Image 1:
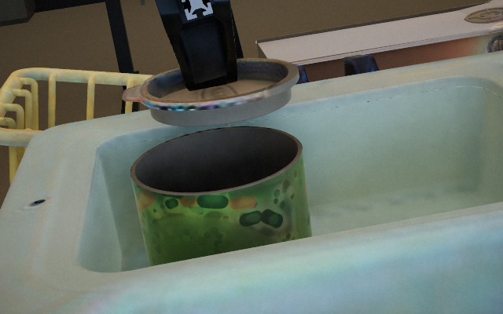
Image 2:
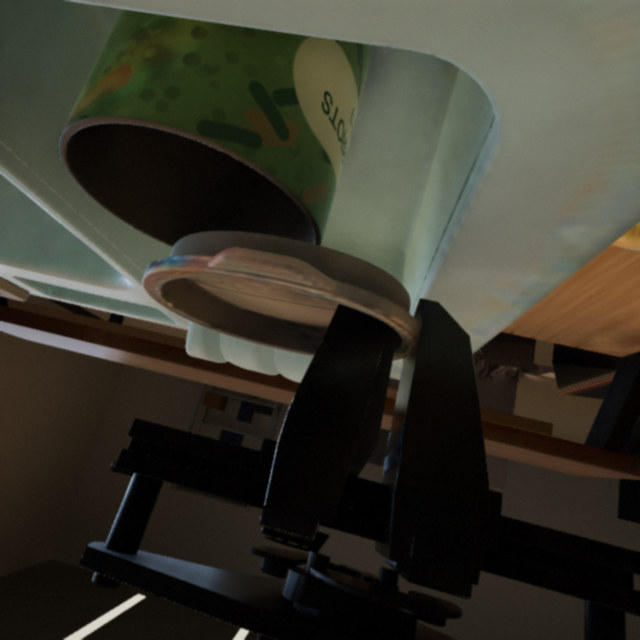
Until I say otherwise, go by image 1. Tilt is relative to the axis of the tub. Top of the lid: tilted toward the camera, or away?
Away

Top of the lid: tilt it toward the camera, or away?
Toward

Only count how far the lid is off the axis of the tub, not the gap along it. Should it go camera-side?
Yes.

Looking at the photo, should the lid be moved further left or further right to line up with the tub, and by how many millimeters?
Further left, 4 mm

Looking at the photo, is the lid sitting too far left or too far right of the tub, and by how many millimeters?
Too far right, 4 mm

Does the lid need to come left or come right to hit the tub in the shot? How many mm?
Left, 4 mm
